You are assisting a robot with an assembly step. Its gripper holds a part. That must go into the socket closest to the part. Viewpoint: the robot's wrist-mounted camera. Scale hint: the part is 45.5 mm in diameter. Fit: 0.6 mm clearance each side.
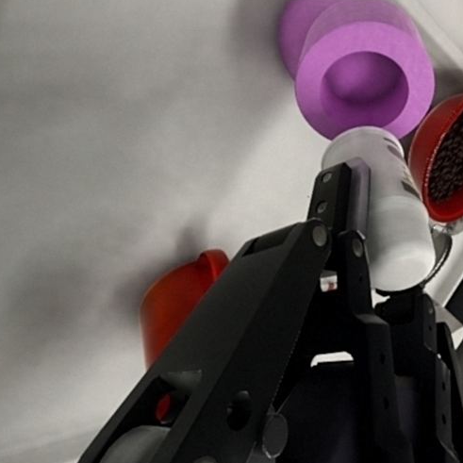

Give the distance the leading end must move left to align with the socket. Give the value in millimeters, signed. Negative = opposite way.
-2
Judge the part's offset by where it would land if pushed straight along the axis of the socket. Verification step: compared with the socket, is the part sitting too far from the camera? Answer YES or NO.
YES
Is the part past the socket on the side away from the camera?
Yes
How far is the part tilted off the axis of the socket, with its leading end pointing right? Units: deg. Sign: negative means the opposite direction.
-11.1
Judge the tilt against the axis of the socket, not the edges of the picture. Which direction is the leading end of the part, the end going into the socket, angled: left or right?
left
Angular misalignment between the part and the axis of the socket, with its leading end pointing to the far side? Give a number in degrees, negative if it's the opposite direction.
6.3
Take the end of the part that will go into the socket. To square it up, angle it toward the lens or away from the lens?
Toward the lens
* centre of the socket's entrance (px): [364, 95]
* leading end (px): [362, 162]
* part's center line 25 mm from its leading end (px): [372, 192]
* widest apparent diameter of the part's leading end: 83 px
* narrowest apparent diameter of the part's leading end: 66 px
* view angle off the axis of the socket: 30.2°
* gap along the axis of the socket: 19 mm
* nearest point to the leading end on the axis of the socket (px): [364, 116]
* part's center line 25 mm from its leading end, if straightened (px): [363, 197]
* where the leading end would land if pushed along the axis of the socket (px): [361, 140]
